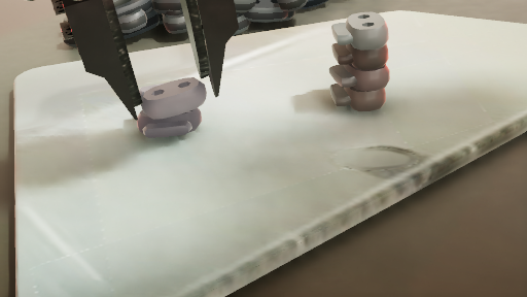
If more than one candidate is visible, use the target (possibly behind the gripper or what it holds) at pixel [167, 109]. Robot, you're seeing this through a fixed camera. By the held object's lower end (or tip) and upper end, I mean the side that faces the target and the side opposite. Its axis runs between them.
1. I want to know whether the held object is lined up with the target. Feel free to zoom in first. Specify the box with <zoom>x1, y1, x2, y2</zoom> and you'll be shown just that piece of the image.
<zoom>110, 30, 240, 160</zoom>
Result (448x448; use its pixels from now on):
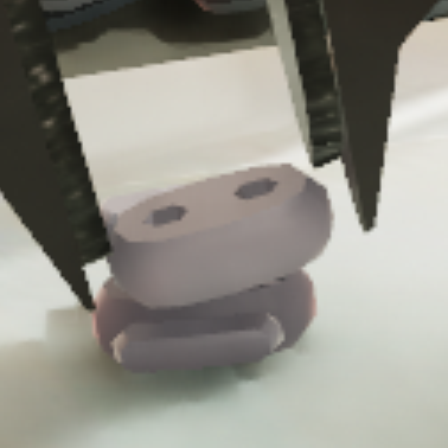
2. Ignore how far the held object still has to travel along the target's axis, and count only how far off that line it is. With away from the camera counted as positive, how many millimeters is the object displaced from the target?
-5.9 mm
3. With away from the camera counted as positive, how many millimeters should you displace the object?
5.9 mm
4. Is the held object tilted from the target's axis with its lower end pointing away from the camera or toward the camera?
Away
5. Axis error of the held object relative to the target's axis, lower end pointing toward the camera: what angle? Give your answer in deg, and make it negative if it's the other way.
-3.2
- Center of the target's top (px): (199, 275)
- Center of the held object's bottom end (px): (229, 267)
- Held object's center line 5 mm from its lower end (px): (216, 222)
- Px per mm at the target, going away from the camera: 3.7
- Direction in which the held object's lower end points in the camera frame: [0.21, 0.86, 0.46]
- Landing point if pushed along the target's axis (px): (232, 292)
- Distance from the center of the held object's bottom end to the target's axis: 6.6 mm
